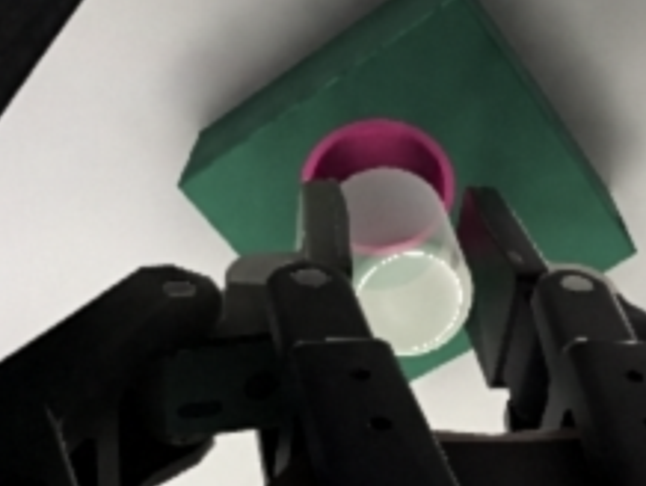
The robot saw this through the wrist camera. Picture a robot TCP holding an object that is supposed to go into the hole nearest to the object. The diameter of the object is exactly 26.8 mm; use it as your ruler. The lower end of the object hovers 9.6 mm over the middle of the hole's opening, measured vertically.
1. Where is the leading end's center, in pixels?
(382, 230)

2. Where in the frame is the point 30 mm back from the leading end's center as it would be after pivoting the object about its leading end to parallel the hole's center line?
(381, 316)

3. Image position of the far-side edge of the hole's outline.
(377, 247)

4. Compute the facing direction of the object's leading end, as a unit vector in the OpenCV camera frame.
[0.02, -0.18, 0.98]

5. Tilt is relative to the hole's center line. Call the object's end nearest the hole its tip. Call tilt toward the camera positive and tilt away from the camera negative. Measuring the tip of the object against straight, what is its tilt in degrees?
-11°

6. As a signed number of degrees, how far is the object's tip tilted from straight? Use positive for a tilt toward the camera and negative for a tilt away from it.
-11°

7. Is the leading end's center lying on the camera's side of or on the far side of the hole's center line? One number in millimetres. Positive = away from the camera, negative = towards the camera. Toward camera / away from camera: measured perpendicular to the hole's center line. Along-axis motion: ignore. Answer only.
4.2

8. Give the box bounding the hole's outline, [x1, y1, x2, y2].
[310, 128, 445, 247]

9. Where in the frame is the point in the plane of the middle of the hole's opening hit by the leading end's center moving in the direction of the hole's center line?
(382, 207)

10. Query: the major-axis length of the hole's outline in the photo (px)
135 px

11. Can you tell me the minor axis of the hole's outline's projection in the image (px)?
118 px

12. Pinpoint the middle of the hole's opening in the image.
(377, 190)

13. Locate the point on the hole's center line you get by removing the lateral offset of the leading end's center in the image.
(377, 212)

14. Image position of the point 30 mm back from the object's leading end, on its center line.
(405, 288)
